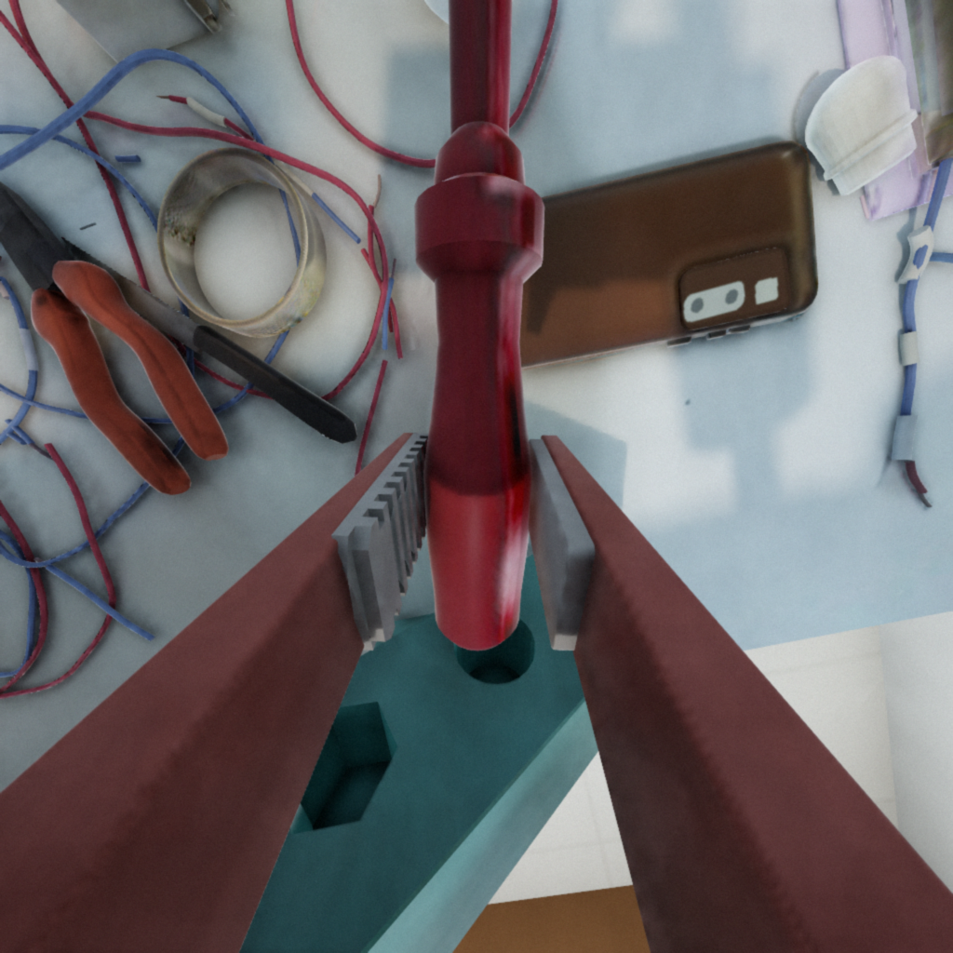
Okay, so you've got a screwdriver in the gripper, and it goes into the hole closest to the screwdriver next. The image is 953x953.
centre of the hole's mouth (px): [494, 642]
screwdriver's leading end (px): [477, 624]
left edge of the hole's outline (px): [453, 642]
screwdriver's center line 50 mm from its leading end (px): [478, 448]
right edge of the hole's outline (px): [534, 642]
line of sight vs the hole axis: 38°
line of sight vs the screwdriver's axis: 44°
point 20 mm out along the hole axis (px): [494, 593]
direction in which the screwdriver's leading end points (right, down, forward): [0.00, 0.94, 0.33]
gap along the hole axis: 14.1 mm
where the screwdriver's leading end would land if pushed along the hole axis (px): [478, 658]
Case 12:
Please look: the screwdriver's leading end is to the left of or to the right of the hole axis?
left
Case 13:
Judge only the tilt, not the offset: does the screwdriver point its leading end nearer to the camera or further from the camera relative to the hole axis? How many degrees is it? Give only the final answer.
nearer, 4°
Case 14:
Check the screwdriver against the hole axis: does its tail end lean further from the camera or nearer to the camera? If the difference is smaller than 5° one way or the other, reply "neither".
neither
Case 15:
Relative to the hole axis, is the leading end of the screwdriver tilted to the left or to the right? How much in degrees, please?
left, 2°
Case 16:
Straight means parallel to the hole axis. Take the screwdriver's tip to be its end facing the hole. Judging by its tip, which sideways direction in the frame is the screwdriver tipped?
Left
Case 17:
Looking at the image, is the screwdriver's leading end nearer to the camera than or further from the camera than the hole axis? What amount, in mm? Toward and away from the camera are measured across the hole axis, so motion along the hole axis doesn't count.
nearer, 5.4 mm
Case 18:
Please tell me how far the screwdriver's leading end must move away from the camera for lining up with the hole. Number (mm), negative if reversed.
+5.4
